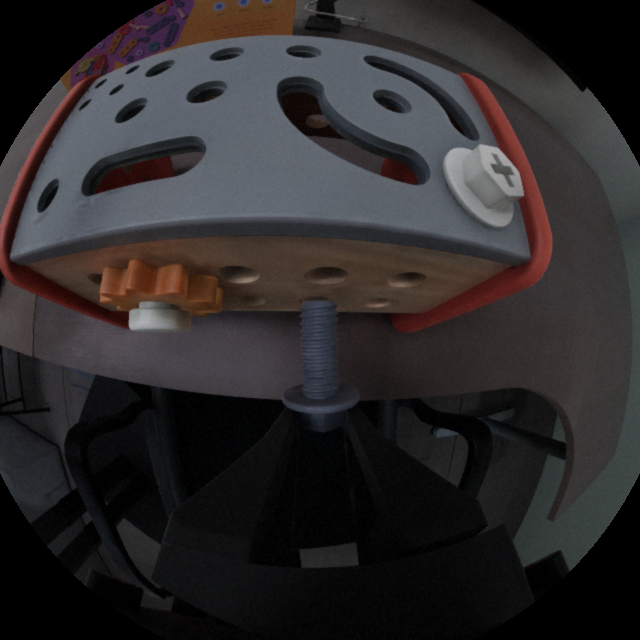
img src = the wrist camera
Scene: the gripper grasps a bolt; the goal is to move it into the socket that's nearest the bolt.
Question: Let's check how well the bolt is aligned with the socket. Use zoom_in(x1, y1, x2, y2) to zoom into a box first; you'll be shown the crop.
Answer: zoom_in(180, 220, 430, 470)
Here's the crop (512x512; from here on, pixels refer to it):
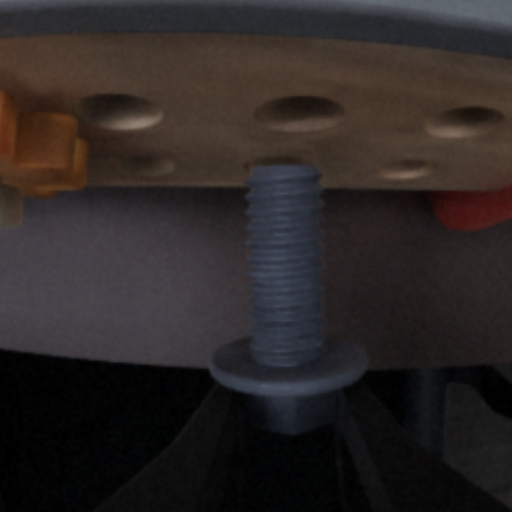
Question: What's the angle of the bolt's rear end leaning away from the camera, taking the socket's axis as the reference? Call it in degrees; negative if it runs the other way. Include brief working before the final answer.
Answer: If it were straight, the bolt would be seen about 73° from end-on
It's seen about 87° from end-on
Its rear end leans 87 - 73 = 14° away from the camera, so its leading end points toward the camera
Answer: 14
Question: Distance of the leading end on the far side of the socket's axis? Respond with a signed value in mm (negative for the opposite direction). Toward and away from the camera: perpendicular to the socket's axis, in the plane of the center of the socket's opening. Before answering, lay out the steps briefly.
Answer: Leading end at (286, 166), socket at (299, 114)
Gap along the axis ≈ 8.4 mm
Pushed straight in, it lands at (285, 127)
Its miss has a component of 12.0 px away from the camera
Scale that way ≈ 1.92 px/mm
Offset = 12.0 / 1.92 = 6.2 mm
Answer: 6.2
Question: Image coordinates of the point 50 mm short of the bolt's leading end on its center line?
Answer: (291, 404)
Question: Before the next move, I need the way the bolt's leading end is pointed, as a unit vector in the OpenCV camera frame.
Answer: [-0.02, -1.00, -0.03]
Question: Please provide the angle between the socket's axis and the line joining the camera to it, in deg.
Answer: 67°
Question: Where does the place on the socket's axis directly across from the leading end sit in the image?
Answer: (300, 156)
